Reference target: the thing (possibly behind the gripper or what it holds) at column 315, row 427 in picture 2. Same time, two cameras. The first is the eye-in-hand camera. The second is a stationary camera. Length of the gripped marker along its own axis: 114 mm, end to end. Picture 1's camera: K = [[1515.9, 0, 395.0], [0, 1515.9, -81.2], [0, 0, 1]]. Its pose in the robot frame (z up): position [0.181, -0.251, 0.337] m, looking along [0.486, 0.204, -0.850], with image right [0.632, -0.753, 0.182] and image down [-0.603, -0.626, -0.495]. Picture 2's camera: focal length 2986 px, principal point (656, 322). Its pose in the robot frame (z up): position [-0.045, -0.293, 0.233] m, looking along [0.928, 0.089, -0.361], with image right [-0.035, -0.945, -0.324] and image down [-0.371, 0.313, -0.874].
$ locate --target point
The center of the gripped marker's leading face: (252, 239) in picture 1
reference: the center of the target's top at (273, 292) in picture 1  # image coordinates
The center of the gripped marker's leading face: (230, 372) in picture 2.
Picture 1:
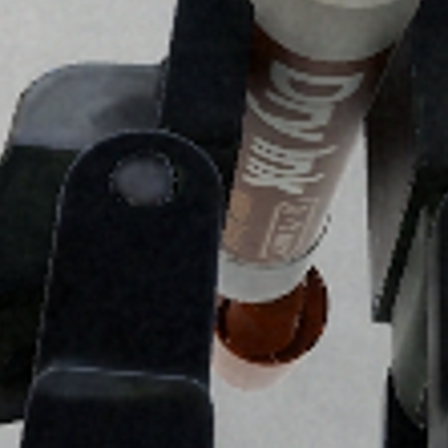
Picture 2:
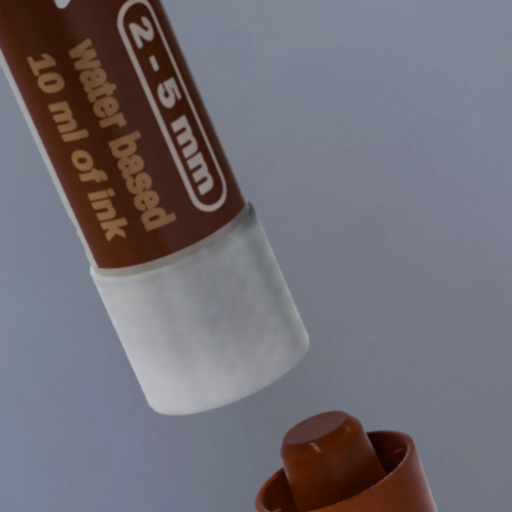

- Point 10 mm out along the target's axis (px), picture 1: (281, 272)
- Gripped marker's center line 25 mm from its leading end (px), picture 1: (270, 179)
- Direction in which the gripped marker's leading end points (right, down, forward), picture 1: [-0.18, 0.49, 0.86]
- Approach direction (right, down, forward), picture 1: [-0.18, 0.50, 0.85]
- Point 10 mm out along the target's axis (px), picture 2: (279, 344)
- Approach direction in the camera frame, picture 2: [0.32, 0.87, 0.36]
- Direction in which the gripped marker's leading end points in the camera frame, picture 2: [0.32, 0.87, 0.37]
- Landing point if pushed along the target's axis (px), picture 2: (259, 441)
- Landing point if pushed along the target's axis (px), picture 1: (246, 258)
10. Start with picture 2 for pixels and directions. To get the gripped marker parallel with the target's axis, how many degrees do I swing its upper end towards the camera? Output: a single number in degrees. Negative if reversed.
-1
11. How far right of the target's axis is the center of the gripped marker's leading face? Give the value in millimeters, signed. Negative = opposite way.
-6
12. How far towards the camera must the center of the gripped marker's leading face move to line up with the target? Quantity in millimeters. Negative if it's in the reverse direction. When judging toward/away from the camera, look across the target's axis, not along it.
3
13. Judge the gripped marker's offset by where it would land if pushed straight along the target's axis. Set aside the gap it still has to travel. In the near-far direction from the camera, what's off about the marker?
It's too far from the camera.
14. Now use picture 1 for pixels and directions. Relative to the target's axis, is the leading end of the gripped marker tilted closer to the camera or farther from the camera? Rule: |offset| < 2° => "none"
none
